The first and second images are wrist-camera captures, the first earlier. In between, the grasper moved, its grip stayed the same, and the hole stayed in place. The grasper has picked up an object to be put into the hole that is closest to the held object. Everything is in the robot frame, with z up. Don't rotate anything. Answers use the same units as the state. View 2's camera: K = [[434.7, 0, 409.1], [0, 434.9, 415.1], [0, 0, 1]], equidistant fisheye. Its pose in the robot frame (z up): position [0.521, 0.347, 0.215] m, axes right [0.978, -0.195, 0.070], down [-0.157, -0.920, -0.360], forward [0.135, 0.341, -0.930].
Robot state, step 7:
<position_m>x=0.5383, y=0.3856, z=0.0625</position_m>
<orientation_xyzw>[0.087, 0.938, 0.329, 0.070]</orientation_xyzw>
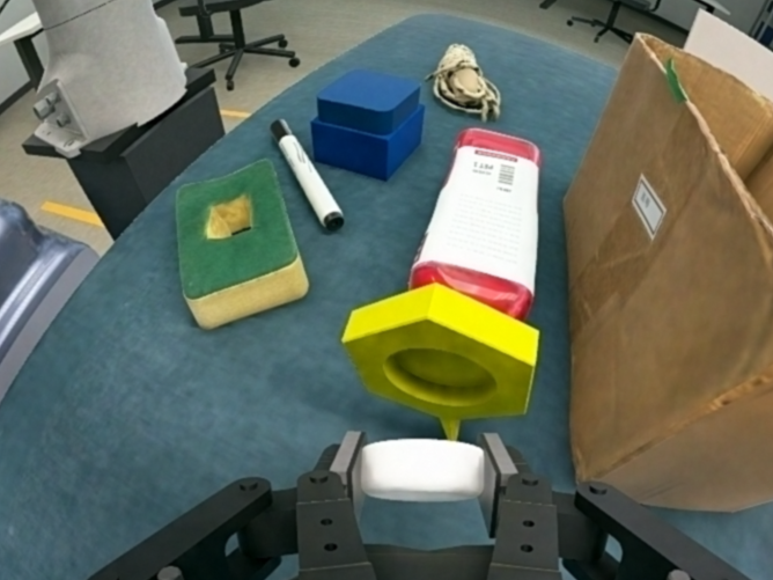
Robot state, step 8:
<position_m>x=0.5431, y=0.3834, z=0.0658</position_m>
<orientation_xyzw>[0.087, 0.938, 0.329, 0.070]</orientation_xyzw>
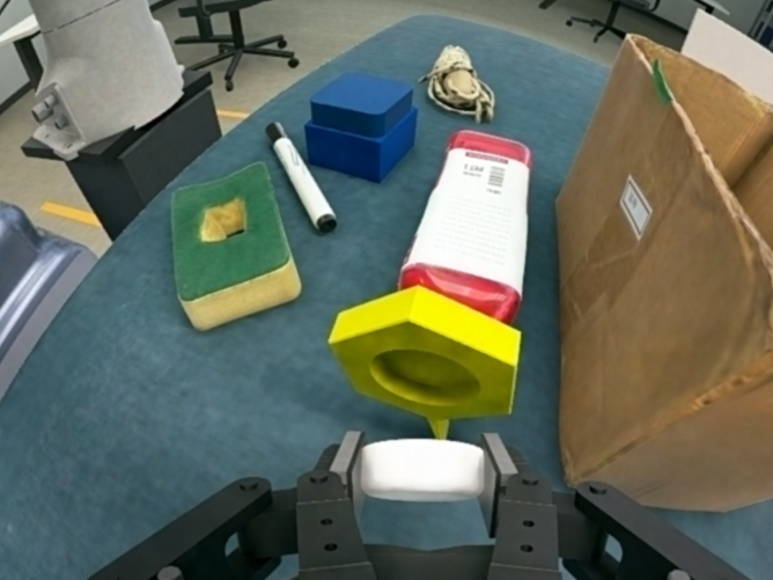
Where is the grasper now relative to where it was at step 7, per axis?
x=0.0048, y=-0.0022, z=0.0033
